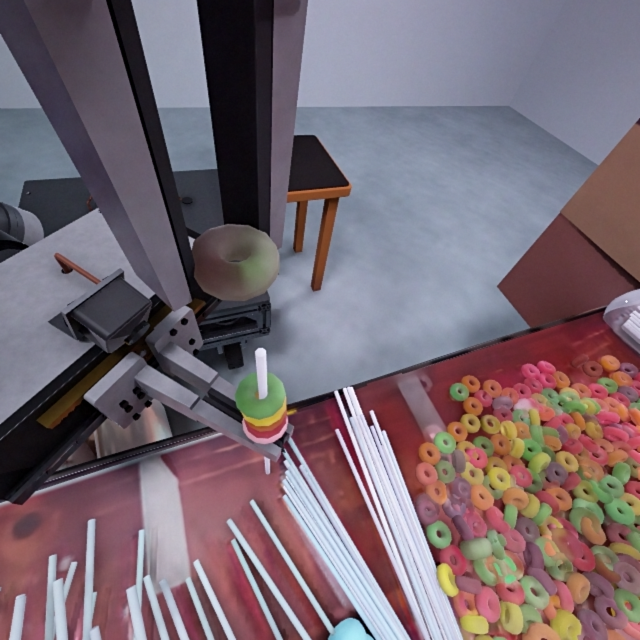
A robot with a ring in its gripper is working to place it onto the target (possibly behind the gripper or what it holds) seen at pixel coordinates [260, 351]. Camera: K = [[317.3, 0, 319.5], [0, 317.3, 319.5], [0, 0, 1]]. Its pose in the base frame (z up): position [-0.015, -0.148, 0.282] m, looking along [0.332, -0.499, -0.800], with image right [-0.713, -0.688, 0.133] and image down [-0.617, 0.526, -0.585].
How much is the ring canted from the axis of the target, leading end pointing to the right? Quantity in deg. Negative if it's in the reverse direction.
-1
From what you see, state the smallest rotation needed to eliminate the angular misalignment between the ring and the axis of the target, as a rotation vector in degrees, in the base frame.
[-1, 0, 0]
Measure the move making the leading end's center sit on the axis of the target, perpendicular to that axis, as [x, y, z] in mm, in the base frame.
[-5.0, -1.8, 0.0]
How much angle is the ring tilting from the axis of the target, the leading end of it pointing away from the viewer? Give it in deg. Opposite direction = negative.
0
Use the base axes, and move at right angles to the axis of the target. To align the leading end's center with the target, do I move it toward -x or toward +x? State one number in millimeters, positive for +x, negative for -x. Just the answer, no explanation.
-5
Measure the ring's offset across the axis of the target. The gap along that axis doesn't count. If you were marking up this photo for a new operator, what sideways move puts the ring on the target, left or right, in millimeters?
Right, 4 mm
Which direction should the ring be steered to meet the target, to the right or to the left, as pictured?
It should be steered to the right.
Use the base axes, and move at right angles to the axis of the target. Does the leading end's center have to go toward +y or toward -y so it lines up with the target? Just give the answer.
-y
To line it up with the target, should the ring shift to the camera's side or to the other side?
the camera's side
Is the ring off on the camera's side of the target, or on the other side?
the other side
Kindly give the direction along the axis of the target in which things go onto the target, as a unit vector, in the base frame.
[0.00, 0.00, -1.00]
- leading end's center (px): (237, 274)
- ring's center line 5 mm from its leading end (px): (235, 257)
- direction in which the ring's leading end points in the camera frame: [-0.14, 0.59, 0.80]
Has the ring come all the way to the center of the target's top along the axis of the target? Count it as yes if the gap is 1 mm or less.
no
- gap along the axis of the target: 29 mm
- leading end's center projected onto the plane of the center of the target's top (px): (244, 344)
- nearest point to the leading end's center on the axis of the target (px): (258, 283)
